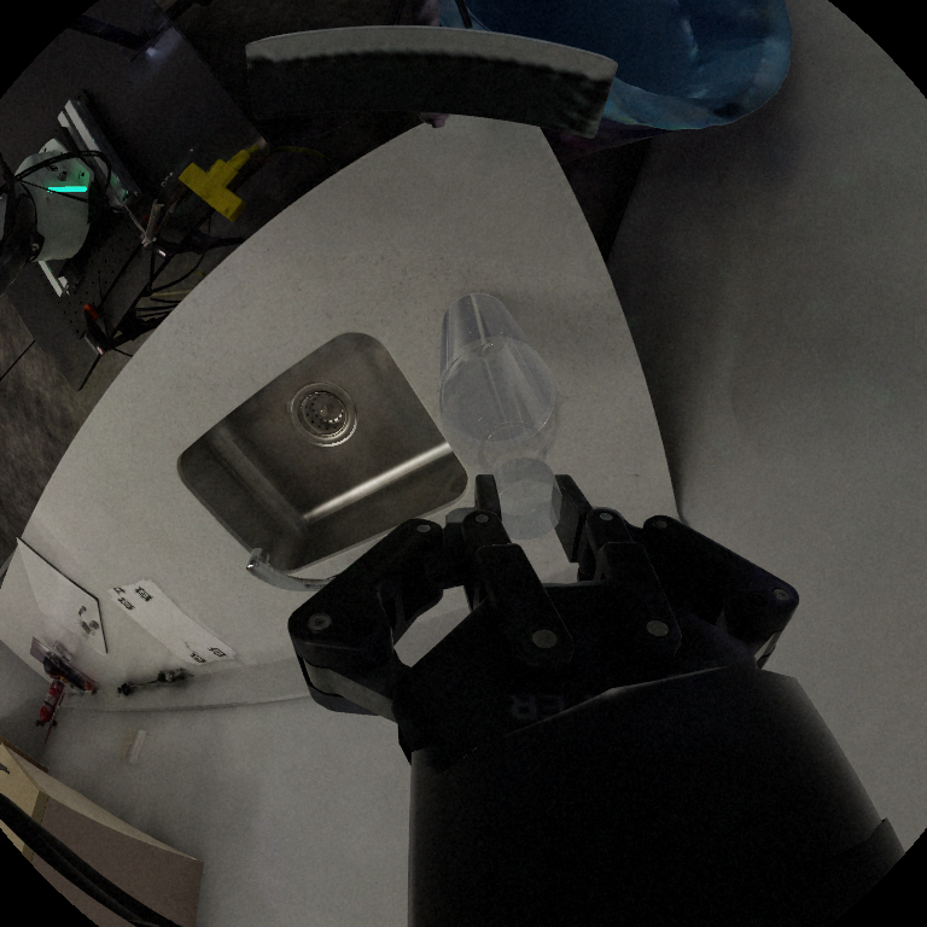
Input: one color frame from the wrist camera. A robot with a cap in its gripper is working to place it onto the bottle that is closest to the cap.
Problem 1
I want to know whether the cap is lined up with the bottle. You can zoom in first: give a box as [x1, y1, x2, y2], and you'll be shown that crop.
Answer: [420, 360, 600, 540]
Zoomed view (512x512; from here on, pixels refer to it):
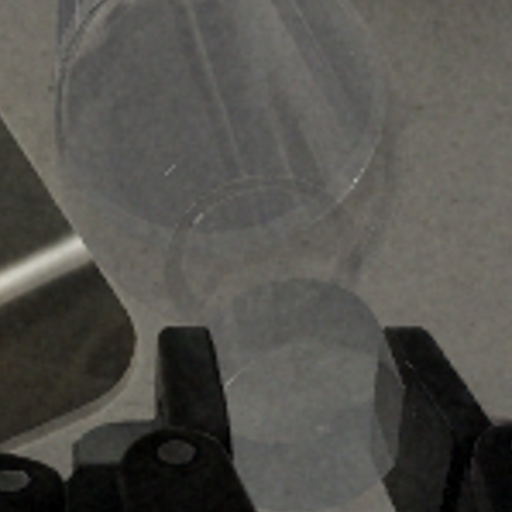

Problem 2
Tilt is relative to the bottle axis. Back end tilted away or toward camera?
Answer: toward

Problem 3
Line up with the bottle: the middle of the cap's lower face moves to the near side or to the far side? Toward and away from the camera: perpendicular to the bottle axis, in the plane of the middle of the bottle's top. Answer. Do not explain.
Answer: Near side

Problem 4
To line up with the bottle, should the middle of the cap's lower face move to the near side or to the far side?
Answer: Near side

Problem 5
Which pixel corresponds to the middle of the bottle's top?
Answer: (265,270)

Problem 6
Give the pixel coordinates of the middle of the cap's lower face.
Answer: (290,364)

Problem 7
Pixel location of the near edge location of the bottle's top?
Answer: (241,183)

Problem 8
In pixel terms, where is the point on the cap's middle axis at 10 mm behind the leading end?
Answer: (299,402)

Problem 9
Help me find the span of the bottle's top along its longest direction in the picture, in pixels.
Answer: 200

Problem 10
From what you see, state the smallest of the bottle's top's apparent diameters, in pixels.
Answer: 169

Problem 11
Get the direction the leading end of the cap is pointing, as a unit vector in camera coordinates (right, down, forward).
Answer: [-0.01, -0.49, 0.87]

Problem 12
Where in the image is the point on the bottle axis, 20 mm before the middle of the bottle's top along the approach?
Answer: (283,339)

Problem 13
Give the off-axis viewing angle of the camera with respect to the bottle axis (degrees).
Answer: 33

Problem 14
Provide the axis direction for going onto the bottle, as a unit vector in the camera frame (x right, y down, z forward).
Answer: [-0.04, -0.54, 0.84]

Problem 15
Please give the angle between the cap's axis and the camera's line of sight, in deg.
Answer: 34

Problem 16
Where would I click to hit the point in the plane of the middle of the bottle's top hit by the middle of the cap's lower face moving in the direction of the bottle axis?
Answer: (269,287)

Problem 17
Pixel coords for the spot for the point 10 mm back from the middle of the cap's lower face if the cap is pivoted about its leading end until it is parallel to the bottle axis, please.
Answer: (300,405)

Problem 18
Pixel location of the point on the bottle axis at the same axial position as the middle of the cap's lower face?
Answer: (285,346)
